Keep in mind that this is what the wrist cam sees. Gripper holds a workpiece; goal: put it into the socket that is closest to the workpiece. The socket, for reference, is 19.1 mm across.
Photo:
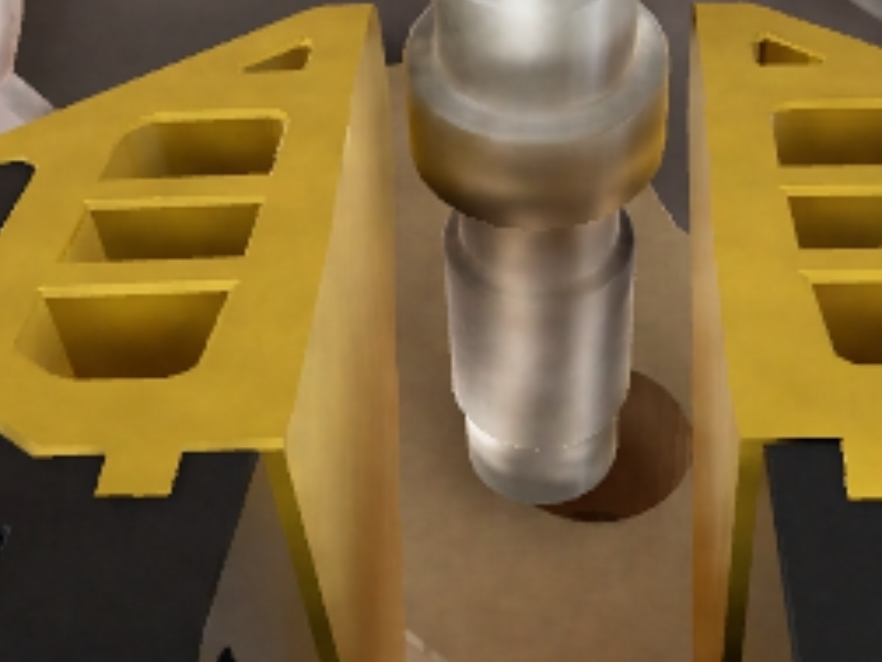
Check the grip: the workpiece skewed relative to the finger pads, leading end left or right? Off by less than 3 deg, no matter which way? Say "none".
none
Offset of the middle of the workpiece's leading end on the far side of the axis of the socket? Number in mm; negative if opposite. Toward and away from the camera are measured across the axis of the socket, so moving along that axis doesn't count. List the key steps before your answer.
Leading end at [542, 448], socket at [594, 440]
Gap along the axis ≈ 3.0 mm
Pushed straight in, it lands at [542, 466]
Its miss has a component of 26.1 px towards the camera
Scale that way ≈ 8.37 px/mm
Offset = 26.1 / 8.37 = 3.1 mm
Answer: -3.1
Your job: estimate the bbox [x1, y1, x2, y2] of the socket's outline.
[496, 363, 692, 523]
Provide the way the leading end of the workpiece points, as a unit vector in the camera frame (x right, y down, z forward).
[0.01, 0.64, 0.77]
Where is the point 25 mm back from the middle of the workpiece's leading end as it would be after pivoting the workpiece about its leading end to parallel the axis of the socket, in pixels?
[538, 274]
